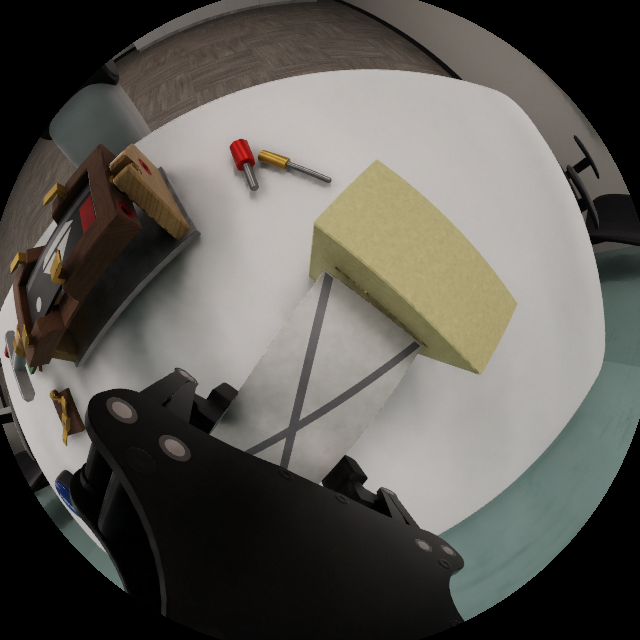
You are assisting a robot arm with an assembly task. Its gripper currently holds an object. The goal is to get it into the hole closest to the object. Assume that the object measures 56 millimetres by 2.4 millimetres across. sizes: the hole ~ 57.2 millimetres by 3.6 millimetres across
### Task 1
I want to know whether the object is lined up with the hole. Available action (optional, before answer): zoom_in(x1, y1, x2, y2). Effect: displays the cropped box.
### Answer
zoom_in(190, 190, 490, 490)
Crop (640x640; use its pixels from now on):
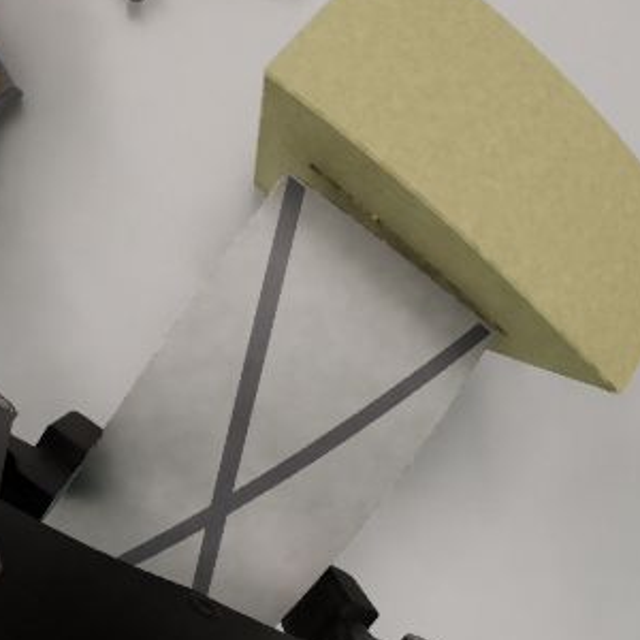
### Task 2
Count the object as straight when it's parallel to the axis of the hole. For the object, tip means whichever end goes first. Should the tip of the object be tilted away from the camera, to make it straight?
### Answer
No
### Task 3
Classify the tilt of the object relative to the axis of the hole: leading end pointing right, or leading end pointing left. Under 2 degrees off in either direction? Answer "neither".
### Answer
left
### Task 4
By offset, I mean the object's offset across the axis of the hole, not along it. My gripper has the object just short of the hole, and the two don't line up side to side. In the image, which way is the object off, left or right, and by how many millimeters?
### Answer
Left, 3 mm
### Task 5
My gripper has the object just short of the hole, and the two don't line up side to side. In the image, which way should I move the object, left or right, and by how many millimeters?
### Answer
Right, 3 mm
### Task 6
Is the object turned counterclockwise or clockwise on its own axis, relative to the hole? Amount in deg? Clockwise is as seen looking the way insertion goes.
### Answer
clockwise, 1 degree
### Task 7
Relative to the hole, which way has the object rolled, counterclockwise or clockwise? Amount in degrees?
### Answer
clockwise, 1 degree
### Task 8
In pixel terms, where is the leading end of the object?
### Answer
(399, 254)
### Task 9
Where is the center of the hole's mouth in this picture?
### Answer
(418, 255)
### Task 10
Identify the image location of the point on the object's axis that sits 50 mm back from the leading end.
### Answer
(255, 459)
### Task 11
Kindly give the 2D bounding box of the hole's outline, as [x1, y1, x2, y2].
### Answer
[307, 161, 514, 340]
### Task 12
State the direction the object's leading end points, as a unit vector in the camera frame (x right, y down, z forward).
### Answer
[0.58, -0.81, 0.08]
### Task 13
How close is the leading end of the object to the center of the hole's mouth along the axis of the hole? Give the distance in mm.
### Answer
2 mm
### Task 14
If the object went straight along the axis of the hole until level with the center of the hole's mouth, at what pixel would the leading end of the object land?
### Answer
(405, 245)
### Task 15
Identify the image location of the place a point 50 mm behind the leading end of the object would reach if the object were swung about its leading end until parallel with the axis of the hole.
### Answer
(243, 446)
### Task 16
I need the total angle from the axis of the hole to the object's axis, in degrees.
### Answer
5 degrees
